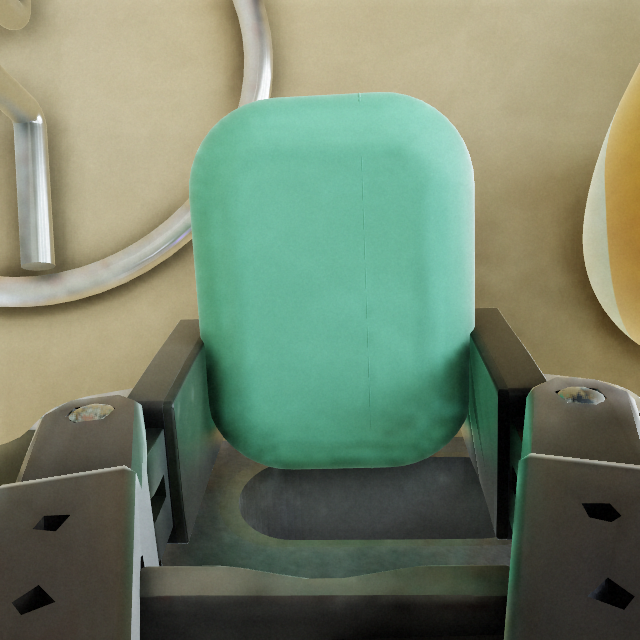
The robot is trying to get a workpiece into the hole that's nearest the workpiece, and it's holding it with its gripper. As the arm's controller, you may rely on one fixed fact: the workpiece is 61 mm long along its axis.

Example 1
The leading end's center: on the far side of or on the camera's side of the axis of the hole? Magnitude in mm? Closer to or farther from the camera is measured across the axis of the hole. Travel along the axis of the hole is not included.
4.4 mm to the far side
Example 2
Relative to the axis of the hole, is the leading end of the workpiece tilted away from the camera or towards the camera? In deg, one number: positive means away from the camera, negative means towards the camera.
-6.5
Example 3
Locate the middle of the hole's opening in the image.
(383, 494)
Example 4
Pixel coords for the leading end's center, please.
(341, 462)
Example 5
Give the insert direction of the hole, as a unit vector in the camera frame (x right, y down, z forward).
[0.04, 0.95, 0.30]
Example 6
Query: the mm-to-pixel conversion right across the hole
6.0
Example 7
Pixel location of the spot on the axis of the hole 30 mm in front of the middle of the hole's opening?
(381, 323)
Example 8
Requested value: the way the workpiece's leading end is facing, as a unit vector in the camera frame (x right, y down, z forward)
[0.04, 0.98, 0.19]
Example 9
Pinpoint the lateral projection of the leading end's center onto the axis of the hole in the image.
(383, 475)
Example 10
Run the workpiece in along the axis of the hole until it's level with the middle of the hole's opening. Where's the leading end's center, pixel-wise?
(342, 481)
